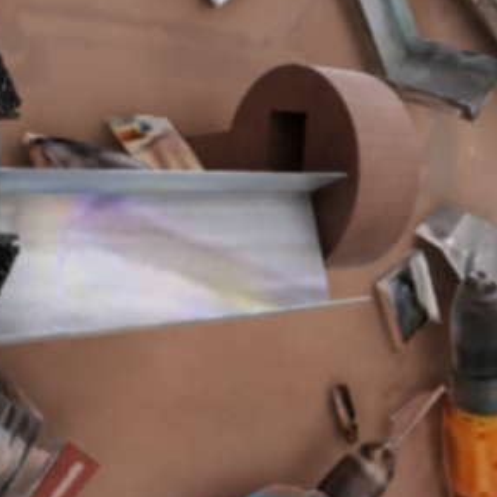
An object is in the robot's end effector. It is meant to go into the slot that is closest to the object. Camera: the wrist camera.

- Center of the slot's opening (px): [284, 168]
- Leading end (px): [338, 242]
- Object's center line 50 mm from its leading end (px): [220, 249]
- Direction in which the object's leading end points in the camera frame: [0.81, 0.00, 0.58]
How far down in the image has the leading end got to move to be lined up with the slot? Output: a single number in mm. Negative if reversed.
-27
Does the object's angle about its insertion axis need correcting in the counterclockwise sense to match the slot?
No.
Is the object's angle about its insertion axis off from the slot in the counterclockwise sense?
Yes.
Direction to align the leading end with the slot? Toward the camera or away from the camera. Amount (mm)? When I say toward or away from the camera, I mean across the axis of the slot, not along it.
Away, 31 mm
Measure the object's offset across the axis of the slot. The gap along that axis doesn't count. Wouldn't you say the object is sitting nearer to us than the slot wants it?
Yes
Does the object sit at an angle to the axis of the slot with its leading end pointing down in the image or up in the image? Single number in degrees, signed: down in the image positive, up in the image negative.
0
